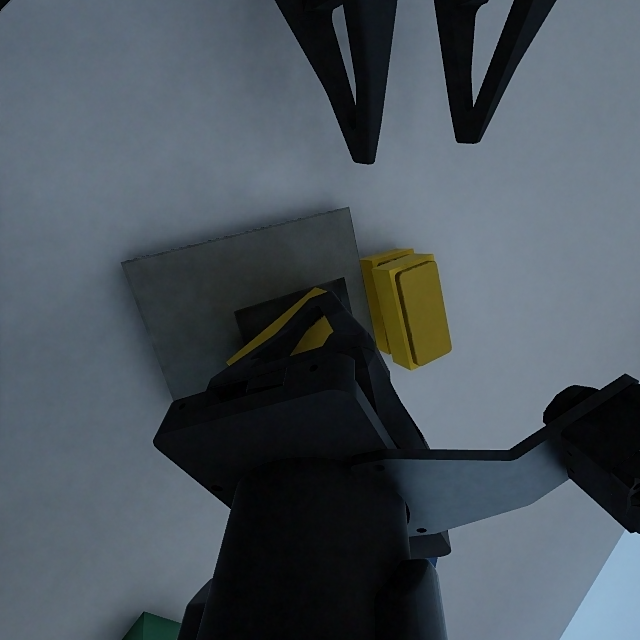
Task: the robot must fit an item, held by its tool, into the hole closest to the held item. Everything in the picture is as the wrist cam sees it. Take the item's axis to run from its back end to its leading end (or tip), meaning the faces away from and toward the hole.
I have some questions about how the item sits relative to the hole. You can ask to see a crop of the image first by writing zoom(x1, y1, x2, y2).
zoom(130, 180, 440, 490)
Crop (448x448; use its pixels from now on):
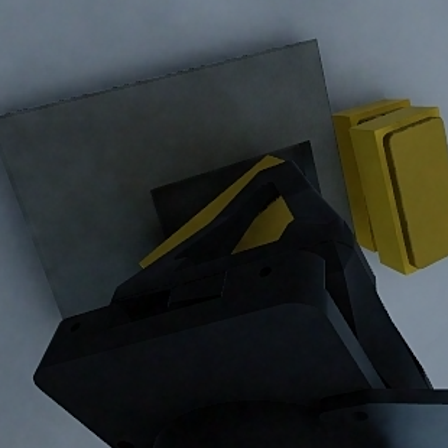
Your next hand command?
Swing the item's back end 9° left and 6° up in the image, pivoting on its leading end. Turn it 21° clockwise, as seen from its back end. Shift the item 10.1 mm right and 9.5 mm up in the image. Then push it straight in.
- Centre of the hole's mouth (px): [245, 206]
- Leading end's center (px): [226, 235]
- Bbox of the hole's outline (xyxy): [149, 139, 327, 277]
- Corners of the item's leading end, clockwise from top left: [138, 262], [268, 154], [301, 212], [185, 317]
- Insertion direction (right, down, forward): [-0.39, -0.17, 0.90]
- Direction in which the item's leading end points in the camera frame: [-0.53, -0.26, 0.81]
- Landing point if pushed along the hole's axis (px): [221, 231]
